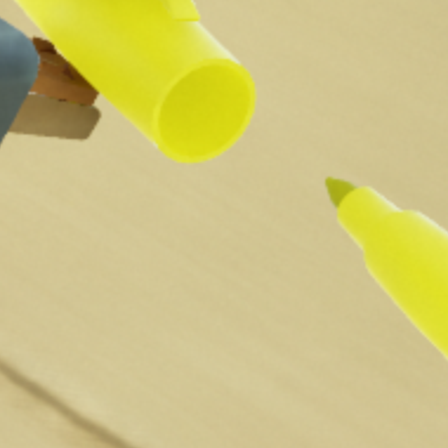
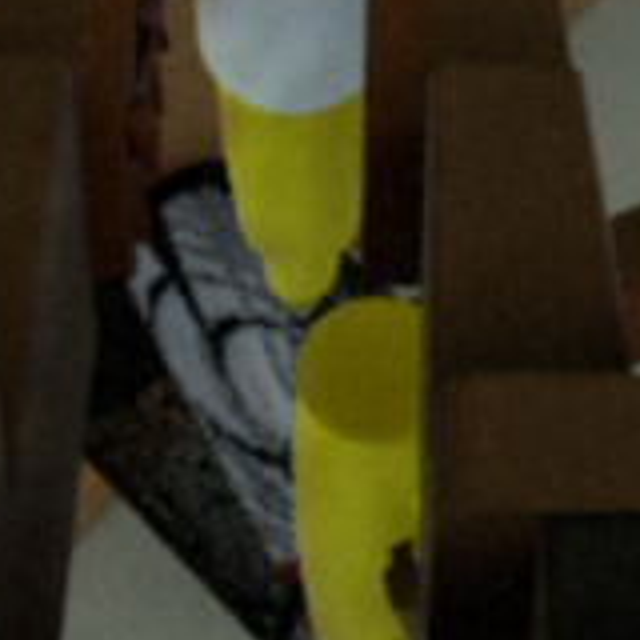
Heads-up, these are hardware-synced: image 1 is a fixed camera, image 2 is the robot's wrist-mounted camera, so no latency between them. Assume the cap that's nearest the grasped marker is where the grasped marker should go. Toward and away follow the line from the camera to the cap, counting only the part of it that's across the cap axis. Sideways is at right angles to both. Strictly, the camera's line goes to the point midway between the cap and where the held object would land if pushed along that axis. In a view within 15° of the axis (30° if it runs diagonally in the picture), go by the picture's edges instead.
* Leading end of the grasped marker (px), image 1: [328, 181]
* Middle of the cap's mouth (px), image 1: [204, 111]
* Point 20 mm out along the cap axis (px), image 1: [295, 198]
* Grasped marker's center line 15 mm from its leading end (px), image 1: [403, 250]
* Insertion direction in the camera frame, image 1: [-0.53, -0.52, 0.67]
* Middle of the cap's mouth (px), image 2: [378, 370]
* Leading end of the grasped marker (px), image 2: [301, 310]
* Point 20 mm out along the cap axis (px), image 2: [383, 244]
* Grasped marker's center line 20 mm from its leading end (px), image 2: [297, 170]
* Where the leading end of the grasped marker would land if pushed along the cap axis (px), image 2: [302, 408]
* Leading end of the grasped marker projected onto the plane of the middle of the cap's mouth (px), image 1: [255, 112]
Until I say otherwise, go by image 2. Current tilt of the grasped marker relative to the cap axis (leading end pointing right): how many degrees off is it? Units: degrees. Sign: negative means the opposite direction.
0
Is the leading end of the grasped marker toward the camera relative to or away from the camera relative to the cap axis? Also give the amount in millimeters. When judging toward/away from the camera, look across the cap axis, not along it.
Toward, 3.4 mm
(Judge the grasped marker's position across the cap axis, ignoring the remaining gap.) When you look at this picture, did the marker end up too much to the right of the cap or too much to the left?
left
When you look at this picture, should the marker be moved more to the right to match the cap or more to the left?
right
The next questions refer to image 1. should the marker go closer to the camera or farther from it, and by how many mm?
closer to the camera, 5.7 mm
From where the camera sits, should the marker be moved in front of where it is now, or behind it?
in front
